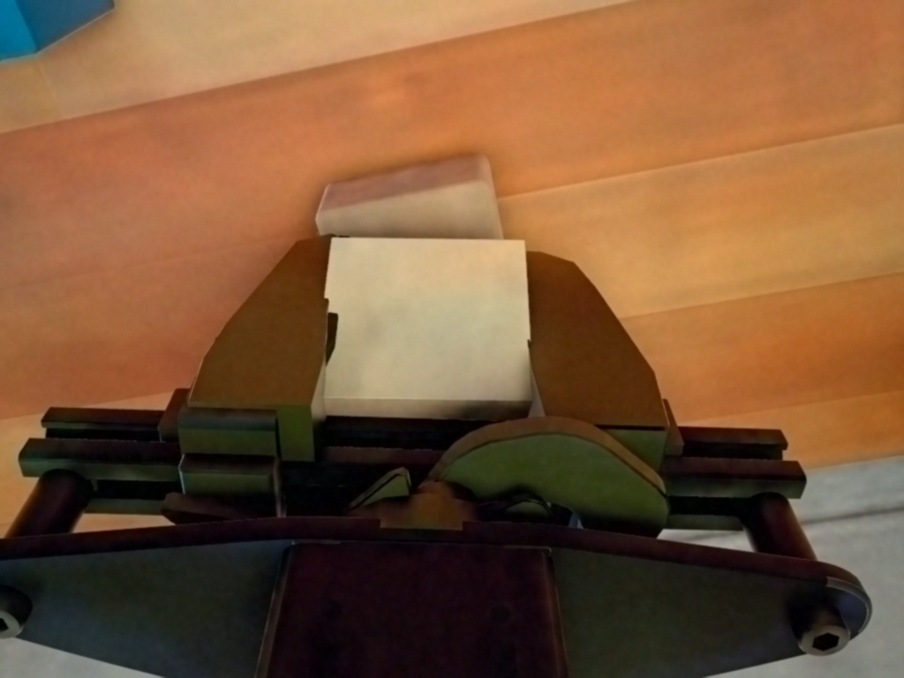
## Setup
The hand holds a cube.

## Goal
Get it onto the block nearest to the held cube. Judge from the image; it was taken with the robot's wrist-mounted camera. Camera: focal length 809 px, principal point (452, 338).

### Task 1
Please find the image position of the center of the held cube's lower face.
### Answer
(429, 296)
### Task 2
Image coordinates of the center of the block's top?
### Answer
(419, 273)
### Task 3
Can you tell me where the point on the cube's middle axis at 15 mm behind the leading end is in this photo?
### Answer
(427, 371)
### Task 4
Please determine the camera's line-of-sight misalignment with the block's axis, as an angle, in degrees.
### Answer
29
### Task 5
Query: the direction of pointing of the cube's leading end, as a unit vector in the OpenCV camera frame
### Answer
[0.01, -0.82, 0.58]
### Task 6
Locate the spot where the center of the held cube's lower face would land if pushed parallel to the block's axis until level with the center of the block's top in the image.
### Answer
(430, 275)
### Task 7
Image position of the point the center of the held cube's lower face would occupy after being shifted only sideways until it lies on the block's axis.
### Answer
(417, 294)
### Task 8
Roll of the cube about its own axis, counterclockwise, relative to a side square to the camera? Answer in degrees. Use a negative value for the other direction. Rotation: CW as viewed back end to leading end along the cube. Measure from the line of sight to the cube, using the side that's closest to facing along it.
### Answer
2
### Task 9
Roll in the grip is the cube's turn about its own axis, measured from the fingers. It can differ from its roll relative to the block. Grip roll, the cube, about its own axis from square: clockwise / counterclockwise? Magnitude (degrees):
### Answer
2° counterclockwise
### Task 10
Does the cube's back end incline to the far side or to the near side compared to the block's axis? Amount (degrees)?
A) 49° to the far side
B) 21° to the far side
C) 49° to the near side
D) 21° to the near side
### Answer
B
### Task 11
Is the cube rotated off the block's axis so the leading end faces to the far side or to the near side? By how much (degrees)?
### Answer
21° to the near side
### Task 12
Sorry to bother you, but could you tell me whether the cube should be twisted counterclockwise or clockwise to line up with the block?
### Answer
Counterclockwise
